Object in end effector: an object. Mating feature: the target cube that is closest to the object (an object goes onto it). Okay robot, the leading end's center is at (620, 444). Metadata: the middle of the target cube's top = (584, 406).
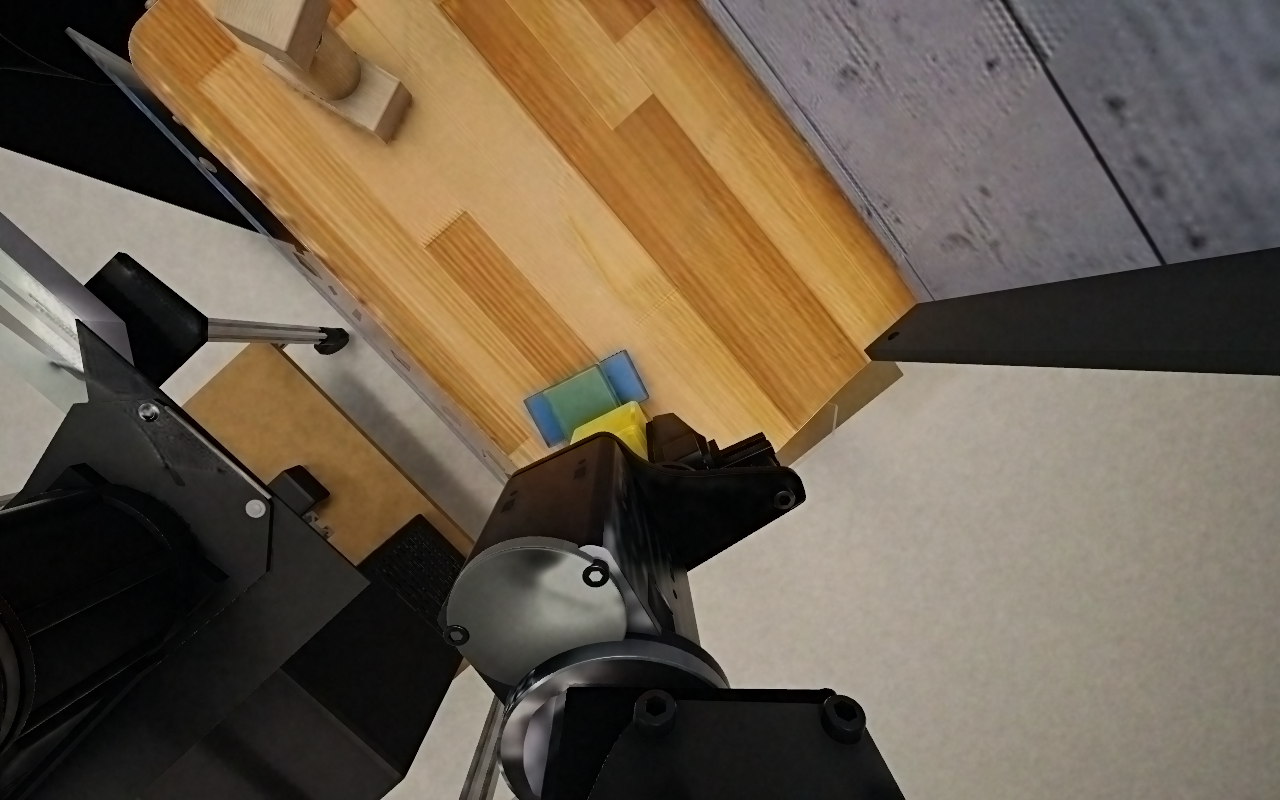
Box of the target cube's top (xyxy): [540, 362, 627, 450]

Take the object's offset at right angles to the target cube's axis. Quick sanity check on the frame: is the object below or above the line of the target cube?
Below

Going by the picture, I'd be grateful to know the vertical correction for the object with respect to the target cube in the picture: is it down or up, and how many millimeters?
Up, 13.6 mm

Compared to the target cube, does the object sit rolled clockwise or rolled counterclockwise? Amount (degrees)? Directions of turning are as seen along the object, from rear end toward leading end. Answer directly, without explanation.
Counterclockwise, 1°
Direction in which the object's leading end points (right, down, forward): [-0.02, -0.31, 0.95]
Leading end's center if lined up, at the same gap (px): (581, 412)

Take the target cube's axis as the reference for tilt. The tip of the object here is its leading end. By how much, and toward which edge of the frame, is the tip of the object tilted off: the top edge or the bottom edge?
12° toward the top edge

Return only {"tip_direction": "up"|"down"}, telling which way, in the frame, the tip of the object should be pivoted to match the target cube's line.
{"tip_direction": "down"}
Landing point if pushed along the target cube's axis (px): (620, 435)
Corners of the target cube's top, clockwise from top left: (540, 391), (597, 362), (627, 421), (571, 450)

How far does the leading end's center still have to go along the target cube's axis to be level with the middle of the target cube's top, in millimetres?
Unclear when looking along the axis: about 2 to 23 mm. A side view would help.
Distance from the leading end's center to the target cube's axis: 21.2 mm
